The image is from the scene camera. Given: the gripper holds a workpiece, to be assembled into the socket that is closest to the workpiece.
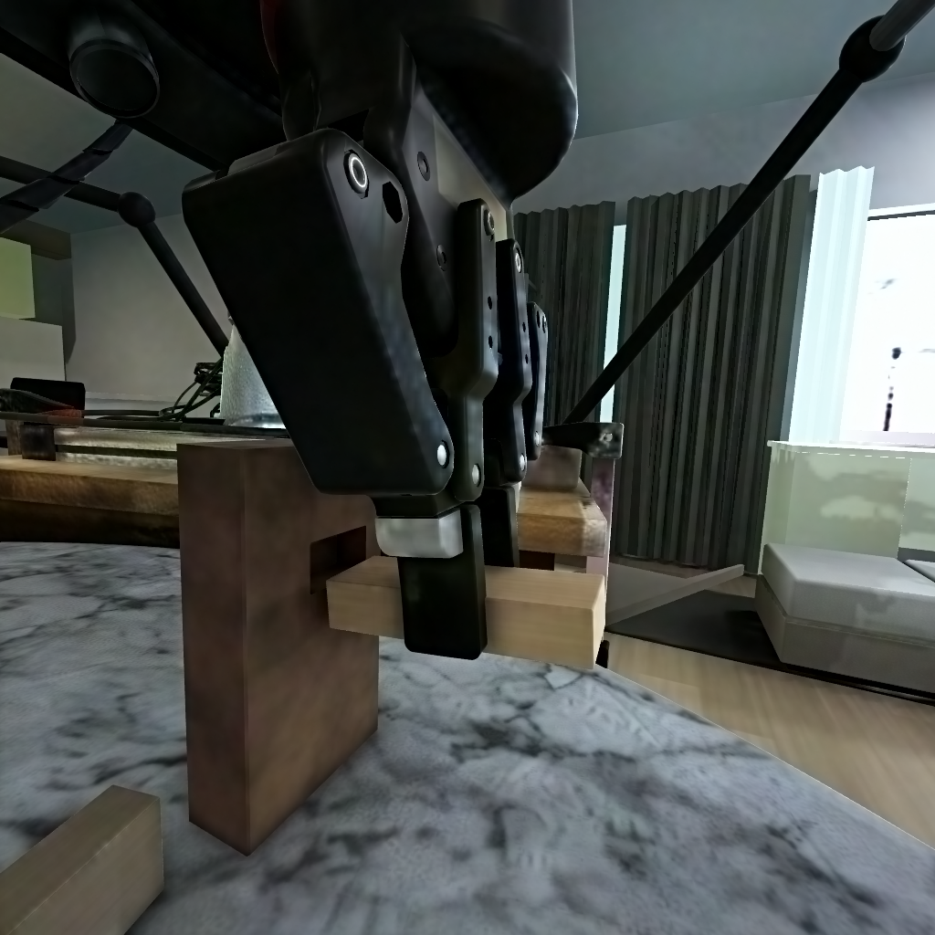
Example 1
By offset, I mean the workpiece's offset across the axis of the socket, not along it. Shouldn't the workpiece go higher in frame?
Yes
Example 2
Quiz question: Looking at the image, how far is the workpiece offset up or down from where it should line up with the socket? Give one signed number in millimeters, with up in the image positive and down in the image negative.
-8.5 mm
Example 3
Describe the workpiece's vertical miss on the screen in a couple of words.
Too far down
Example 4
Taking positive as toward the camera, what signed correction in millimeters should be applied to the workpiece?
+3.5 mm
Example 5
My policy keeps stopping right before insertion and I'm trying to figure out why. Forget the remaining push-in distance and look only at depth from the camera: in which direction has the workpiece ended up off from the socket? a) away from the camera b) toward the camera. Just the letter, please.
a
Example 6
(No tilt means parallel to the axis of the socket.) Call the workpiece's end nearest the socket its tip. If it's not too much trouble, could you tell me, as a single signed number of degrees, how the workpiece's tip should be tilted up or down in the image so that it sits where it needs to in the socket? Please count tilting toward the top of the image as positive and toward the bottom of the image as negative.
+5°
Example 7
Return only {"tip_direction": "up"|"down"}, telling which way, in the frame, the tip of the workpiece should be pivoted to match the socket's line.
{"tip_direction": "up"}
